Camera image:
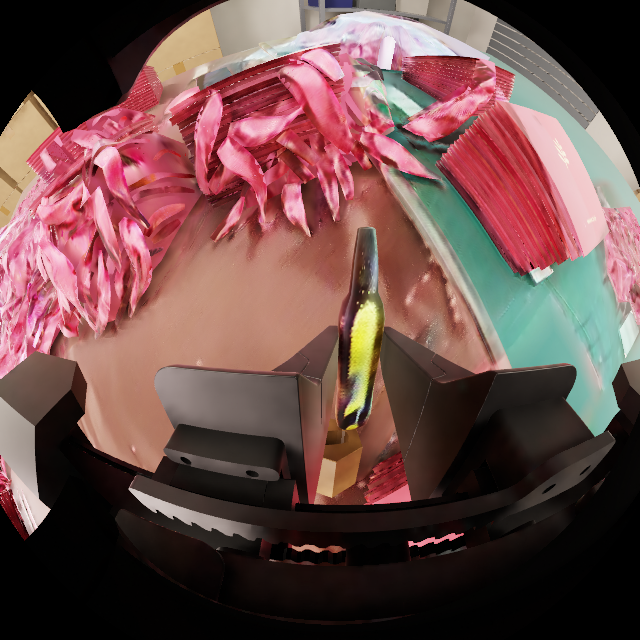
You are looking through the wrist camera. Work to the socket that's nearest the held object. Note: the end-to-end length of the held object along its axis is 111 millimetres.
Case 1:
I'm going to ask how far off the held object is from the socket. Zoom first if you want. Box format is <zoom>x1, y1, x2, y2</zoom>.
<zoom>290, 320, 450, 480</zoom>
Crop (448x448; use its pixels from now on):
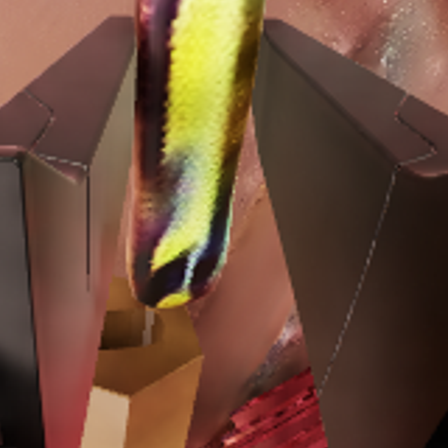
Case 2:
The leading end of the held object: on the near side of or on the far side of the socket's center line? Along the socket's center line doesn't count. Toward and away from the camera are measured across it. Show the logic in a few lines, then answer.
Leading end at [170, 298], socket at [114, 329]
Gap along the axis ≈ 3.4 mm
Pushed straight in, it lands at [169, 310]
Its miss has a component of 23.8 px to the far side
Scale that way ≈ 3.21 px/mm
Offset = 23.8 / 3.21 = 7.4 mm
Final answer: far side
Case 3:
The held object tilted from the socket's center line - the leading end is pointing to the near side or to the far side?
far side
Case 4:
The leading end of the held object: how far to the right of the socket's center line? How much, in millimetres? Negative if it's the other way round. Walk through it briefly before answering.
Leading end at [170, 298], socket at [114, 329]
Gap along the axis ≈ 3.4 mm
Pushed straight in, it lands at [169, 310]
Its miss has a component of 52.0 px right
Scale that way ≈ 4.77 px/mm
Offset = 52.0 / 4.77 = 10.9 mm
Final answer: 10.9
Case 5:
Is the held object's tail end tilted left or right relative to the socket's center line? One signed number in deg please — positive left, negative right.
1
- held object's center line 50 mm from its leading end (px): [190, 127]
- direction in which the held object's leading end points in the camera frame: [0.02, 0.85, 0.53]
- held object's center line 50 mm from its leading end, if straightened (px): [196, 87]
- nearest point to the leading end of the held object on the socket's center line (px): [115, 317]
